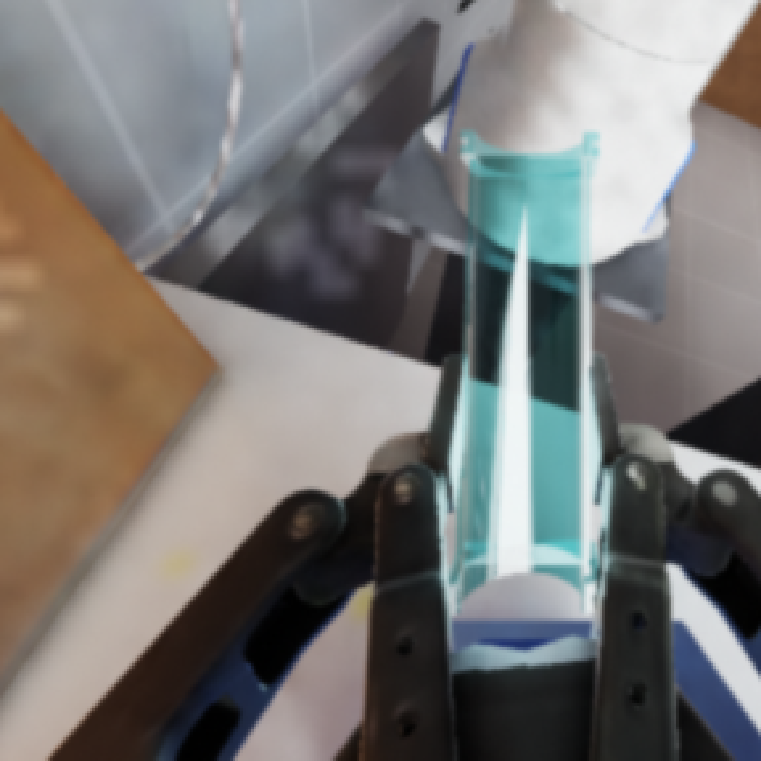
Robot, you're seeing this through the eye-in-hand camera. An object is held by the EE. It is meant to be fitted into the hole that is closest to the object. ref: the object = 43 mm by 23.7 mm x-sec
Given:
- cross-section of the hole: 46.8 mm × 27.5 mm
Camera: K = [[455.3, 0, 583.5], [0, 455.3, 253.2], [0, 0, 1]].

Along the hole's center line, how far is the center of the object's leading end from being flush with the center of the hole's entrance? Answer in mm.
18.9 mm
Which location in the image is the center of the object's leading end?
[525, 587]
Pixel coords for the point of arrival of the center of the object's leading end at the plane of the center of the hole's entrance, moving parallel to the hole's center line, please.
[511, 656]
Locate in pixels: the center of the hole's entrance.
[562, 676]
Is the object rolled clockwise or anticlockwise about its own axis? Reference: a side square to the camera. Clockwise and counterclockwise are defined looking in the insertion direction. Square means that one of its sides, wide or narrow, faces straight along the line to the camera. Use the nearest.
clockwise
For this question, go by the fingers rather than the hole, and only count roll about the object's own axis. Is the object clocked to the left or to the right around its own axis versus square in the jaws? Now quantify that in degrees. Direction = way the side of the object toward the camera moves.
left, 6.1°
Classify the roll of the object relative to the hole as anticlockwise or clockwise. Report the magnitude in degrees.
clockwise, 15.7°
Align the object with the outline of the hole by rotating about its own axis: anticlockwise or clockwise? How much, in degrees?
anticlockwise, 15.7°
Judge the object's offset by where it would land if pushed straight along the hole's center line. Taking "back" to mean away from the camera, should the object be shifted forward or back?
forward
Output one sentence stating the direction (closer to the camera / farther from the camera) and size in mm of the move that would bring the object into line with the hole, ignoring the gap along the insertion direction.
Move it 2.2 mm closer to the camera.
